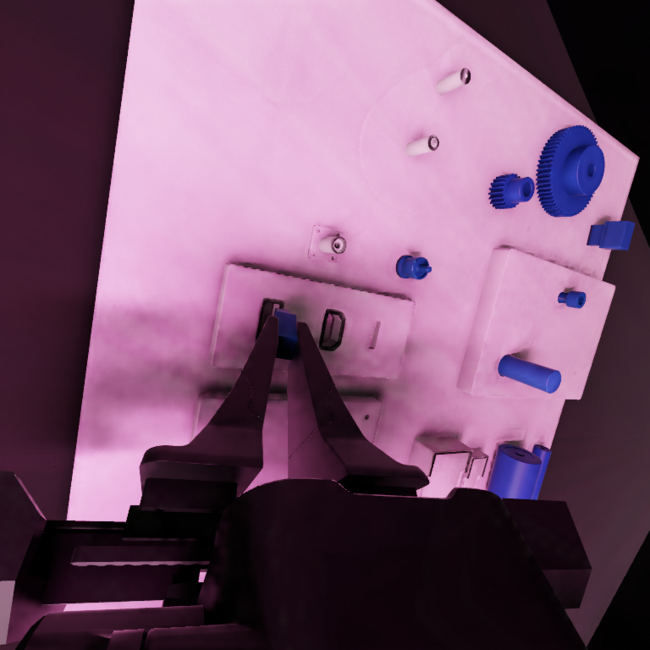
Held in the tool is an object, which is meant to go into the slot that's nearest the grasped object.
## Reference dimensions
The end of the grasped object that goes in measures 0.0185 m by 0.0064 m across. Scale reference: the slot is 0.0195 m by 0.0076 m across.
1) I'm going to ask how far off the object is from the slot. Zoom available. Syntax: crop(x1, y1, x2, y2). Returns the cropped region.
crop(230, 290, 330, 390)
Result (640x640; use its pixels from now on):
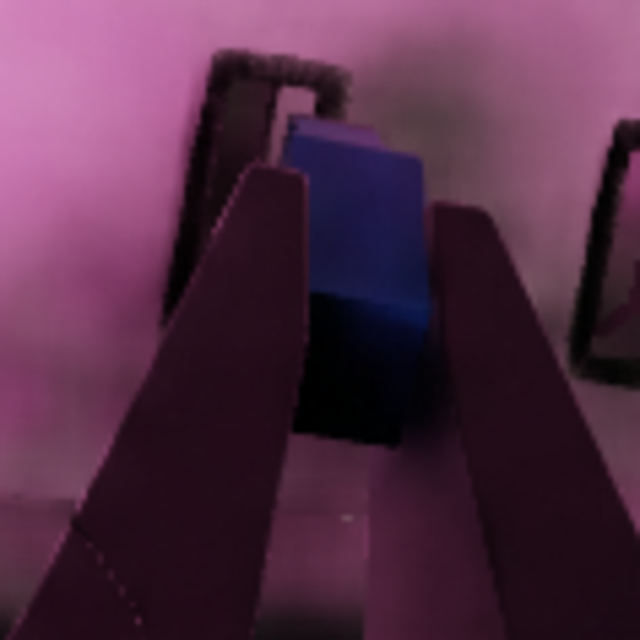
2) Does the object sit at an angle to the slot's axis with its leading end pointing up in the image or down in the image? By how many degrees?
Up, 5°
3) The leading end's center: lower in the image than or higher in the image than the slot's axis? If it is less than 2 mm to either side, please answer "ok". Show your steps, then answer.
Leading end at (305, 236), slot at (253, 205)
Gap along the axis ≈ 11.1 mm
Pushed straight in, it lands at (256, 205)
Its miss has a component of 1.0 px down in the image
Scale that way ≈ 12.41 px/mm
Offset = 1.0 / 12.41 = 0.1 mm
Answer: ok
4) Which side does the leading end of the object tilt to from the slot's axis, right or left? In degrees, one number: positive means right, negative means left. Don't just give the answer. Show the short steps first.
Leading end at (305, 236)
20 mm back along its center line: (337, 333)
If it were straight, that would be at (408, 300)
The difference has a component of 69.3 px left
At about 14.09 px/mm, that's 69.3 / 14.09 = 4.9 mm
Its tail end leans asin(4.9 / 20) = 14° that way, so its leading end points right
Answer: +14
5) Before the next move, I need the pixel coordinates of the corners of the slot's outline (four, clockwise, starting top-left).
(230, 76), (321, 91), (275, 329), (184, 320)
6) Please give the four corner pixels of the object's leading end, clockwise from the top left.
(290, 111), (376, 127), (320, 356), (236, 343)
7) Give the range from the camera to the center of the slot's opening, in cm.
18.7 cm
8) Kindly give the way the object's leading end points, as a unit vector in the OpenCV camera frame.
[-0.22, -0.32, 0.92]
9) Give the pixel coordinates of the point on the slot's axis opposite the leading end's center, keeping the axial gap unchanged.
(302, 235)
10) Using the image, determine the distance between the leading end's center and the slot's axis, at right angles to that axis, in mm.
0.3 mm
